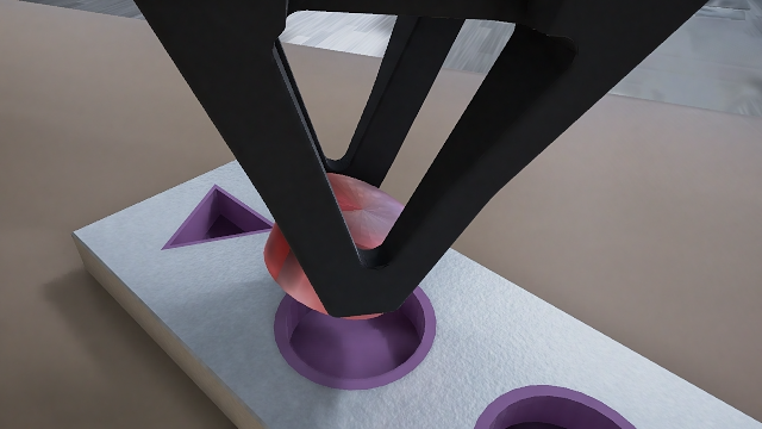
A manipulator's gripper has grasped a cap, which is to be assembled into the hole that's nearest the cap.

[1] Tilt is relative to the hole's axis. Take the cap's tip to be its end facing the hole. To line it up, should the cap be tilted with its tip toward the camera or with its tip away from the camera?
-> Tilt it 9° with its tip away from the camera.
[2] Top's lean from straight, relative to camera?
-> 9° away from the camera.
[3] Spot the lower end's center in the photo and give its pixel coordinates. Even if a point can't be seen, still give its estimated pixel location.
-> (332, 269)
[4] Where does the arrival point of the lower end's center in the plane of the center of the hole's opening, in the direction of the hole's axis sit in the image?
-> (332, 304)
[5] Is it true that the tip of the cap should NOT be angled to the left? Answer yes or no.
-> yes
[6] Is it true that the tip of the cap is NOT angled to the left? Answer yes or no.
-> no
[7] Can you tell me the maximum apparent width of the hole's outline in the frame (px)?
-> 140 px
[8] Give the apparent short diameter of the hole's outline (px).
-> 109 px
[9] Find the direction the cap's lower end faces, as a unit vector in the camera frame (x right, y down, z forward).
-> [-0.42, 0.81, 0.42]
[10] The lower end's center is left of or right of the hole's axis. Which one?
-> Left
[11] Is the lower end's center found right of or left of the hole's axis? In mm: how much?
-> Left, 6 mm
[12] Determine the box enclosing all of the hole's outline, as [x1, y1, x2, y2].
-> [285, 269, 425, 379]
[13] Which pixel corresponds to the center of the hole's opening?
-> (356, 318)
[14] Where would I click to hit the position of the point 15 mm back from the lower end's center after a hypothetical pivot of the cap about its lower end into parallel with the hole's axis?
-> (331, 217)
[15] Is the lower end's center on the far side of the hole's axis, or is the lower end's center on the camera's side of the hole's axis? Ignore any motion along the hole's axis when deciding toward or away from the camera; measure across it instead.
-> Far side
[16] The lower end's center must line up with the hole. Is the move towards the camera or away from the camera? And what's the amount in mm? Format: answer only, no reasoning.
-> Towards, 4 mm
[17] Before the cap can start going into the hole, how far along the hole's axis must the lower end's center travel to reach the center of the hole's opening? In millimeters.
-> 12 mm
